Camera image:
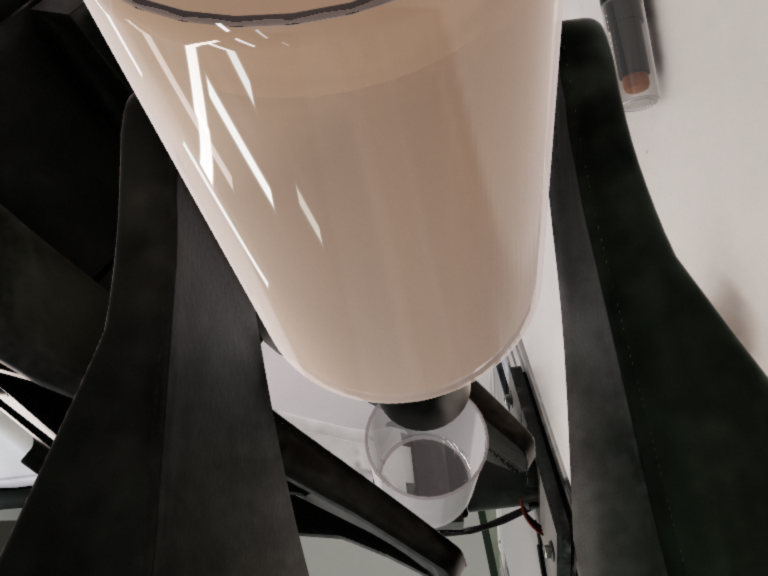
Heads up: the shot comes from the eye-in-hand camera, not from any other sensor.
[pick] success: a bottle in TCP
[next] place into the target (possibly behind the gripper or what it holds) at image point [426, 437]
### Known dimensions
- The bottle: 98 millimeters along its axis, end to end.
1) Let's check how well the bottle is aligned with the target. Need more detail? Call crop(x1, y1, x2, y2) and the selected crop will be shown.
crop(250, 220, 600, 570)
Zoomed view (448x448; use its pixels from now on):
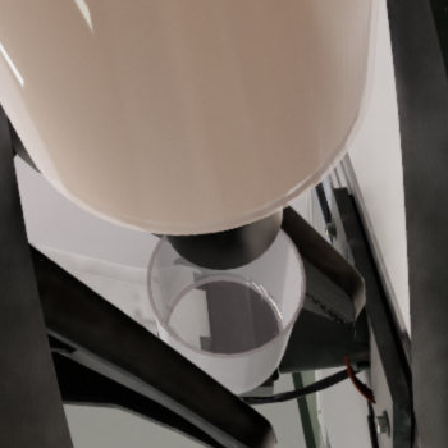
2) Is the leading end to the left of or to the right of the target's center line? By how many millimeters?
left, 0.8 mm
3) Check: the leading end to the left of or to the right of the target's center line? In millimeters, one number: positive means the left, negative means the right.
0.8
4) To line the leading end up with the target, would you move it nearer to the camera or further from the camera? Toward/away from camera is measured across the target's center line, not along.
nearer
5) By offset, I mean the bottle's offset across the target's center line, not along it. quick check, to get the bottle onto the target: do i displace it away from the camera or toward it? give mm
toward the camera, 4.6 mm
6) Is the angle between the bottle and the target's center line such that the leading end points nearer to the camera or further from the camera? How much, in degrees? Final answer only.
further, 1°
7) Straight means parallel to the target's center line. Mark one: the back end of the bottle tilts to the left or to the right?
left
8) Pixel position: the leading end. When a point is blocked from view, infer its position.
(222, 217)
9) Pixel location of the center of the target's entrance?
(225, 278)
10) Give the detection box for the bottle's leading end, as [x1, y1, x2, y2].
[164, 163, 282, 274]
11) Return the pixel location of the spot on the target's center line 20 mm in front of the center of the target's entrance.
(228, 222)
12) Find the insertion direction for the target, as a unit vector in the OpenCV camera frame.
[0.03, 0.51, 0.86]
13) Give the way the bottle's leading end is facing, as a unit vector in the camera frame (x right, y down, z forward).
[0.13, 0.50, 0.86]
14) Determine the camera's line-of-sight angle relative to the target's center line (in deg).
20°
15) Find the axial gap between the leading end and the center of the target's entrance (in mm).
11.2 mm
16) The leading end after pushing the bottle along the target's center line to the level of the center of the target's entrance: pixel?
(221, 248)
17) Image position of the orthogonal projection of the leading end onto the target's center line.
(227, 249)
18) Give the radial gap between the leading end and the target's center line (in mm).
4.7 mm
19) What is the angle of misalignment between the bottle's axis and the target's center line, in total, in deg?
6°
